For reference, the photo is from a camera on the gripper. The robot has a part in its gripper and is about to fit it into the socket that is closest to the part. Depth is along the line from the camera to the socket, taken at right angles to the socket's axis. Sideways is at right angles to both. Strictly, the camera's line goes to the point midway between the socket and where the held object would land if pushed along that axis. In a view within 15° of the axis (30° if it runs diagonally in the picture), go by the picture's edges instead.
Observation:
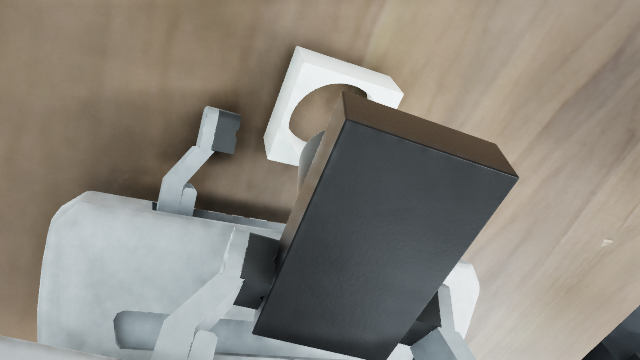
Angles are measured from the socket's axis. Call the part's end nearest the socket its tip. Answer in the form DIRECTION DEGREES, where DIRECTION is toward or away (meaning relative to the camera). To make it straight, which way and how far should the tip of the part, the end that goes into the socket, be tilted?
toward 6
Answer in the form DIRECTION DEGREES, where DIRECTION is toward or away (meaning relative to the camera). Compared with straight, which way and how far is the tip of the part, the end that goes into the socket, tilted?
away 6
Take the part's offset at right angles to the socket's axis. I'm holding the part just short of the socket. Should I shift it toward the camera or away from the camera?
I should shift it toward the camera.
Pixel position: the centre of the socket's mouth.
(334, 127)
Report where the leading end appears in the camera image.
(342, 165)
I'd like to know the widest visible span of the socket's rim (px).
93 px
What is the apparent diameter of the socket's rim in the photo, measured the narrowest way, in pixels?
79 px
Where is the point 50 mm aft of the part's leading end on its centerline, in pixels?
(350, 248)
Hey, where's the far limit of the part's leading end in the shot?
(356, 198)
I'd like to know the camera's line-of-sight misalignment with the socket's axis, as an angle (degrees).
32 degrees
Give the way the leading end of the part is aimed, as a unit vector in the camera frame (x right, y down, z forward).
[-0.01, -0.55, 0.83]
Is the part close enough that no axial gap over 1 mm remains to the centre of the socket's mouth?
No
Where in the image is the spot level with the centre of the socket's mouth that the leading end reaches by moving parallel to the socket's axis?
(331, 138)
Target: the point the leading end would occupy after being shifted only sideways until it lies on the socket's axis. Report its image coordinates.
(346, 153)
